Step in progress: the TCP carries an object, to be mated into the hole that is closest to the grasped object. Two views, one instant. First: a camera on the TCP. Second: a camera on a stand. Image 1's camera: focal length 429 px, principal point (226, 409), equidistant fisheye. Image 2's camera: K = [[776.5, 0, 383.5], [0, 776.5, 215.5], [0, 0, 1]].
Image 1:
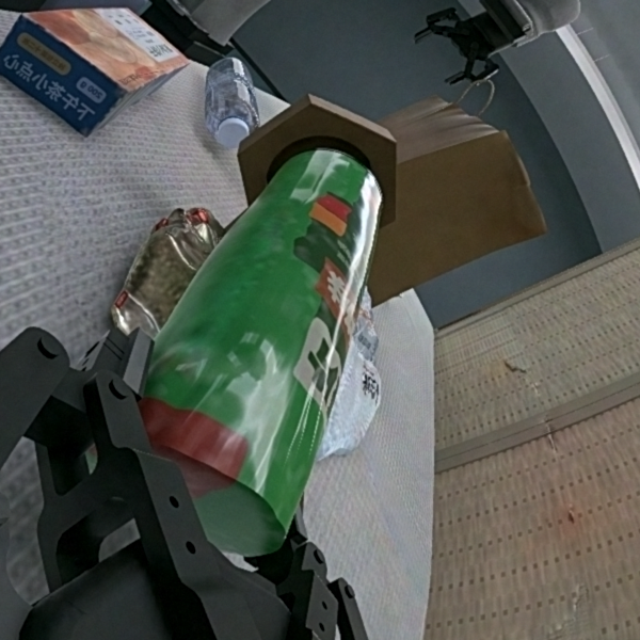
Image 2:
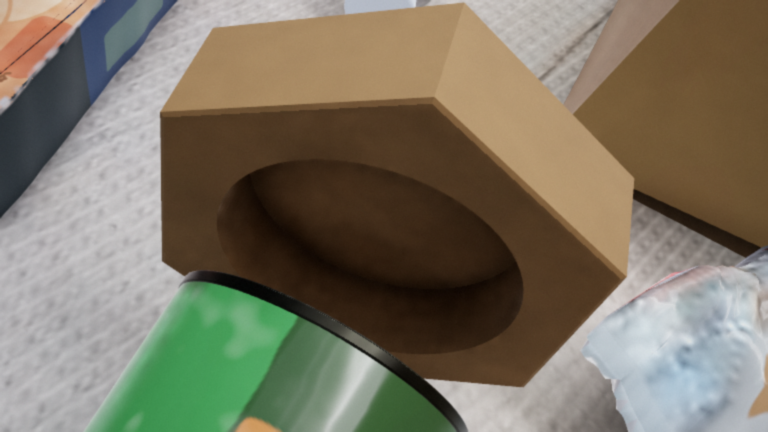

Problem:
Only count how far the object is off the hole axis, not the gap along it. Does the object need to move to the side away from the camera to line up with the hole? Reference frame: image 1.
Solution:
Yes
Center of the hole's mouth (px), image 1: (321, 187)
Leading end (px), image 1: (326, 200)
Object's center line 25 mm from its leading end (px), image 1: (317, 217)
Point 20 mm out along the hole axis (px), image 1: (324, 199)
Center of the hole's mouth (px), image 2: (365, 270)
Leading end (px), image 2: (322, 363)
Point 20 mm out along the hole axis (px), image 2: (341, 342)
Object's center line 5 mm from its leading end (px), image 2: (310, 384)
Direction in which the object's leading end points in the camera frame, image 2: [0.46, -0.78, 0.42]
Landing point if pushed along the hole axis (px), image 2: (357, 261)
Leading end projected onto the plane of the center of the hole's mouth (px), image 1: (322, 182)
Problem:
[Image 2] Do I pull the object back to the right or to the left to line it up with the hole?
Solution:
right
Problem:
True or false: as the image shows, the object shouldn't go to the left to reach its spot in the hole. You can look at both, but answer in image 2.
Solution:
True
